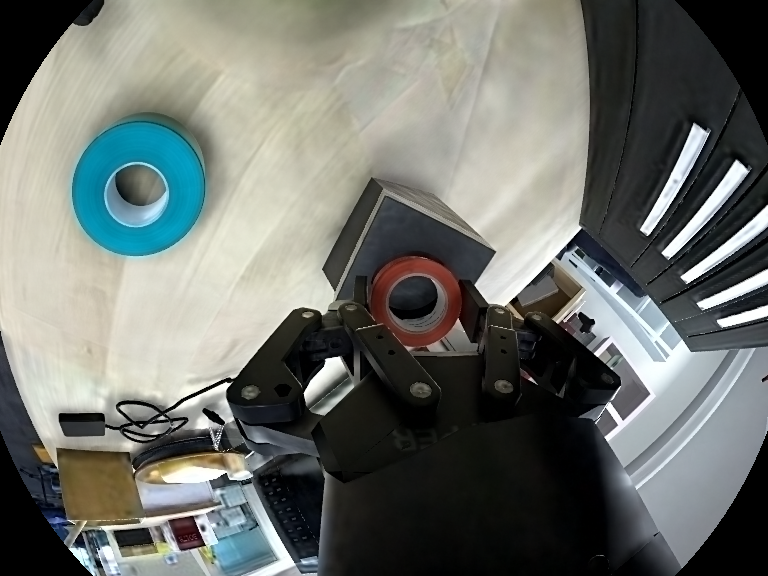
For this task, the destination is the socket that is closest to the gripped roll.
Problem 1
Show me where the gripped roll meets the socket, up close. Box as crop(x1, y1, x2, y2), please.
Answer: crop(330, 220, 480, 370)
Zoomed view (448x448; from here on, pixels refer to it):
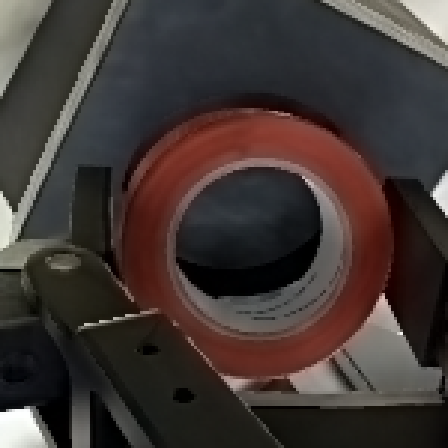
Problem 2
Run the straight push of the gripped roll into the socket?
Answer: Not yet. Tilt the gripped roll's rear end 5 deg left and 19 deg away from the camera, pivoting on its leading end. Move the gripped roll 0.08 cm right and 0.11 cm away from the camera. Then guide it straight in.
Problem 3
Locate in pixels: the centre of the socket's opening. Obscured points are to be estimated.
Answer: [242, 200]
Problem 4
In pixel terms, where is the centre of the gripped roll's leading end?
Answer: [245, 229]
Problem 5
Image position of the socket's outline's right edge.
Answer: [357, 171]
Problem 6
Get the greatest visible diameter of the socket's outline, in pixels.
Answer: 238
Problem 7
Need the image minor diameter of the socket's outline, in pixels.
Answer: 203
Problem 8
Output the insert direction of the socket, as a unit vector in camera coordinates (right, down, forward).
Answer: [-0.04, -0.50, 0.86]
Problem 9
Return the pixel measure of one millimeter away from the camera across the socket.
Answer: 3.8
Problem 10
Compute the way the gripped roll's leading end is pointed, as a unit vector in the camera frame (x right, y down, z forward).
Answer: [-0.05, -0.17, 0.98]
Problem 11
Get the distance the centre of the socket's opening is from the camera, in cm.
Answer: 19.0 cm
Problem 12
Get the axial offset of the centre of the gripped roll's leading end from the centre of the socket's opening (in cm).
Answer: 1.39
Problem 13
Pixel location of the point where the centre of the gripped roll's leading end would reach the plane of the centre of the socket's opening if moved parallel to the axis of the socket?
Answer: [237, 197]
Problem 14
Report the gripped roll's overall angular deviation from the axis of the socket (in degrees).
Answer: 20
